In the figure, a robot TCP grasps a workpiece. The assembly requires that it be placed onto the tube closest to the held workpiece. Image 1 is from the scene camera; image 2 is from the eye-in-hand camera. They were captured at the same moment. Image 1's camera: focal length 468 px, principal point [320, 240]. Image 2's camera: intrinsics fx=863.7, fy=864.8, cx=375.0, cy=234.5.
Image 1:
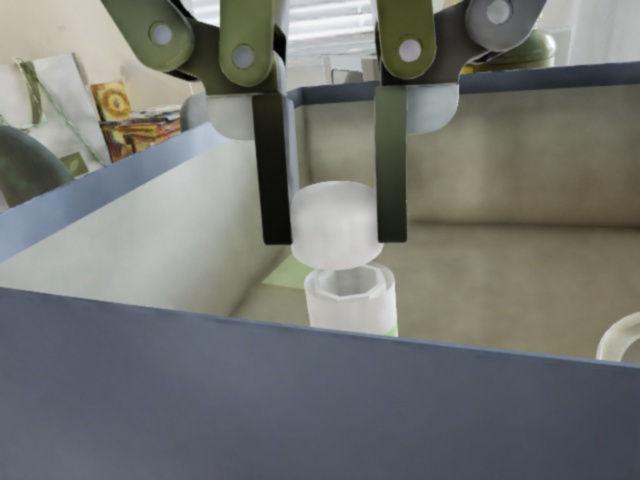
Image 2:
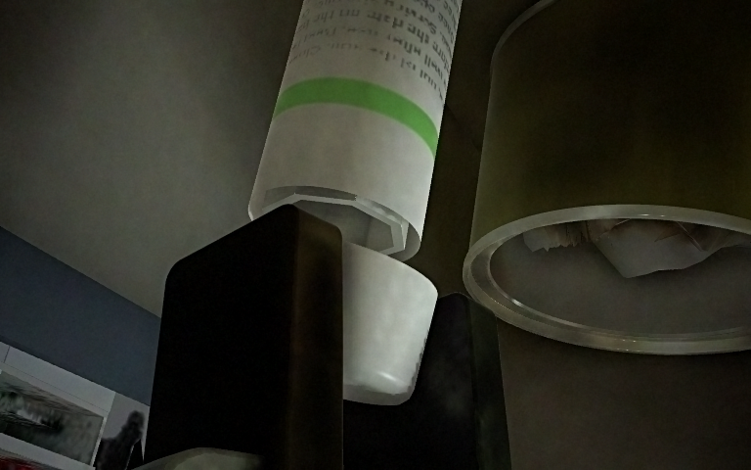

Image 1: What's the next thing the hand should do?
Swing the workpiece's back end 7.9° further from the camera, pivoting on its leading end. Shift the workpiece 2.2 mm to the right and 6.1 mm nearer to the camera. Then slide it straight on.
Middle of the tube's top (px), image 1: [348, 279]
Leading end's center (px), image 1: [337, 244]
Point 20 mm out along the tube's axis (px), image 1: [342, 209]
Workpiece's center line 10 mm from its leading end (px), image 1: [334, 212]
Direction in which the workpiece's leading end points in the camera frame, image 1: [0.10, 0.84, 0.54]
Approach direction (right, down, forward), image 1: [0.11, 0.90, 0.42]
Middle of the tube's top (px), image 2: [334, 229]
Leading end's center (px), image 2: [342, 269]
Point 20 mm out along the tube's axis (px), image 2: [304, 376]
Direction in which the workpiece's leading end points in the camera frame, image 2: [0.25, -0.92, 0.30]
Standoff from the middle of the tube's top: 7.6 mm
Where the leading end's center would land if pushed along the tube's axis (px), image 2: [353, 213]
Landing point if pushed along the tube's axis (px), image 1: [339, 269]
